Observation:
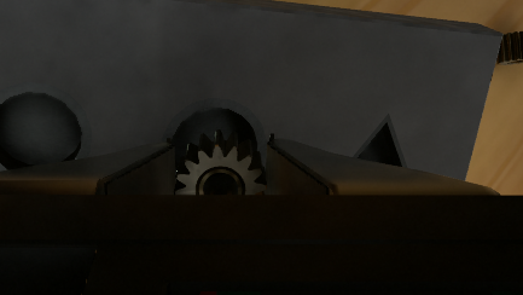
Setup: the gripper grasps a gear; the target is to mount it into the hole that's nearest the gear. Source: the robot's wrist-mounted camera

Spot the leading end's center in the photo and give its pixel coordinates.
[221, 171]
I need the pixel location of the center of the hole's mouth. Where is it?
[214, 149]
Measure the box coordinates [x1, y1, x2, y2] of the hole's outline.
[170, 107, 257, 189]
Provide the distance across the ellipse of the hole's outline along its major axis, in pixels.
87
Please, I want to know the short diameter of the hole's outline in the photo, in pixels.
80
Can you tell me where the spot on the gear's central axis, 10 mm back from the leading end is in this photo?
[220, 185]
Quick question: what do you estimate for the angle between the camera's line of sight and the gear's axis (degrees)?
17.2
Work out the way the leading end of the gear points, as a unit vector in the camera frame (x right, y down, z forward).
[-0.01, -0.27, 0.96]
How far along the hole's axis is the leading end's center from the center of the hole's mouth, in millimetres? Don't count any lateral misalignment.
13 mm
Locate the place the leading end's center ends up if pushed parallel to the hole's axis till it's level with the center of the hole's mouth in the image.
[214, 149]
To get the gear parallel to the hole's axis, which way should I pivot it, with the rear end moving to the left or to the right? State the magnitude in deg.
6.2 deg right
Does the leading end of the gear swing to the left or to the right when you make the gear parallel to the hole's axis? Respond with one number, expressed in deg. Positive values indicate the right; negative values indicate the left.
-6.2
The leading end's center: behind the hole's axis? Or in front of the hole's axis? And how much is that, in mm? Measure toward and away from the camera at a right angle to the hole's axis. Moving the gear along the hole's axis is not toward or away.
0 mm
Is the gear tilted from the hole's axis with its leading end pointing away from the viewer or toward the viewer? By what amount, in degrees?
7.4 deg away
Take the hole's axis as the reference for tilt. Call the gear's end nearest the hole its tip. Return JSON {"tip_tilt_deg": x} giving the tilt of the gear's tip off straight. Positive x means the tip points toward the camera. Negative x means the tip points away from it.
{"tip_tilt_deg": -7.4}
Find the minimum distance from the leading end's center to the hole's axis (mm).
0
